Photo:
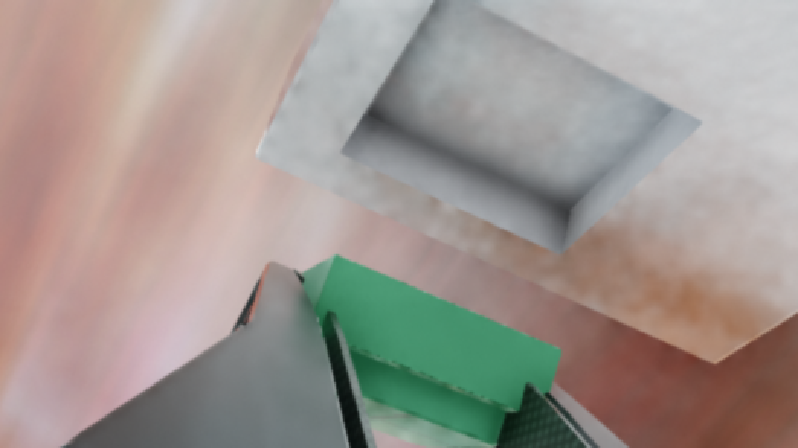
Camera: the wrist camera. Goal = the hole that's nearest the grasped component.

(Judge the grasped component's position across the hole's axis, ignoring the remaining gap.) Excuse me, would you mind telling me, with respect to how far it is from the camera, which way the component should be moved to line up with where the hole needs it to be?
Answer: Nearer the camera

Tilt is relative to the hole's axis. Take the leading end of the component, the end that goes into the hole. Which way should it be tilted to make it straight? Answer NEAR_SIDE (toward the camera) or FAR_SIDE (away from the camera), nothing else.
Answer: FAR_SIDE

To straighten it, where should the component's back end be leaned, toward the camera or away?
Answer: It should be leaned toward the camera.

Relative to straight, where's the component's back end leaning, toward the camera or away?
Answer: It's leaning away from the camera.

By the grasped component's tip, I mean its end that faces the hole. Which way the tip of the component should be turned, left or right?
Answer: It should be turned to the left.

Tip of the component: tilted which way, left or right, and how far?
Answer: 4° to the right

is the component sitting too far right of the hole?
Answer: no
